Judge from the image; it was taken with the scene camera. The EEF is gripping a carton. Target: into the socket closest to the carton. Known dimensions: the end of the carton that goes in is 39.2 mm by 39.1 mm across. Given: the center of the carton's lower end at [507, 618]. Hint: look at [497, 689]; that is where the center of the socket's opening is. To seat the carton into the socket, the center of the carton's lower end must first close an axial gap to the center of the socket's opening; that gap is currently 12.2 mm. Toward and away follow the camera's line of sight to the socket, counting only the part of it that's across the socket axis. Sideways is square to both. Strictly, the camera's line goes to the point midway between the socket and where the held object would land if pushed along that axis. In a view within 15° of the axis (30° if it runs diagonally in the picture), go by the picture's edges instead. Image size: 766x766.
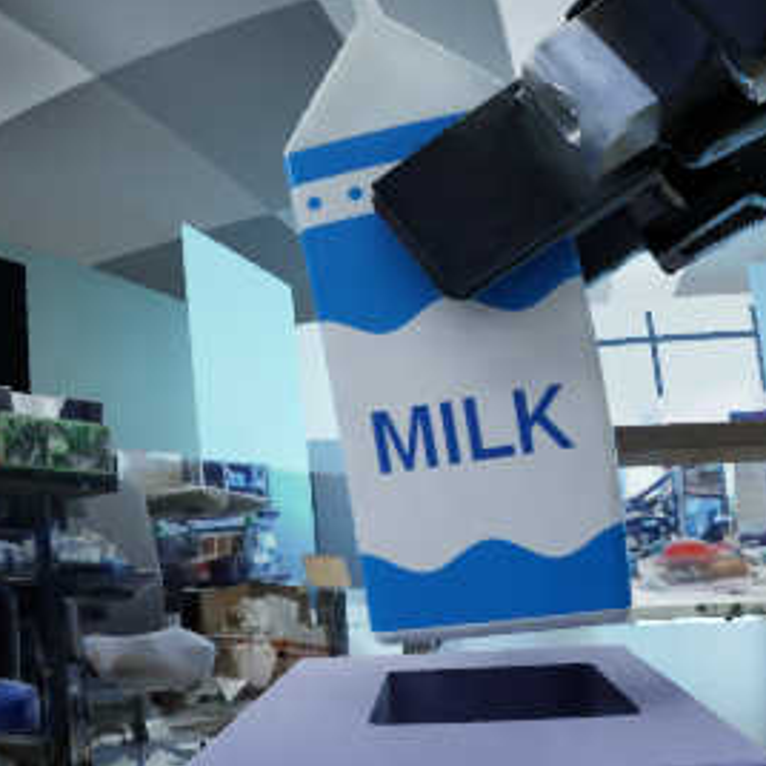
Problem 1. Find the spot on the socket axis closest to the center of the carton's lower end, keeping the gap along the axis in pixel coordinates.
[495, 618]
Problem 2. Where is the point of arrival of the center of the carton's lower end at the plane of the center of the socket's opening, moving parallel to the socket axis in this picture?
[509, 689]
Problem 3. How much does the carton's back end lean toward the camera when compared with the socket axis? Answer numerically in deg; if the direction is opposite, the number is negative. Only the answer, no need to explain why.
3.5
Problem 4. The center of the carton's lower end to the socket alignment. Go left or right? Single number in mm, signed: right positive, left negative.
-2.0
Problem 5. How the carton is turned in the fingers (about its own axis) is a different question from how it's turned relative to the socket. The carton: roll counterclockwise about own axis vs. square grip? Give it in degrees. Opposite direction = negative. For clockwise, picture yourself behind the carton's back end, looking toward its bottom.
2.9
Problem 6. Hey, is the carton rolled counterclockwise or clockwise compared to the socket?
Clockwise
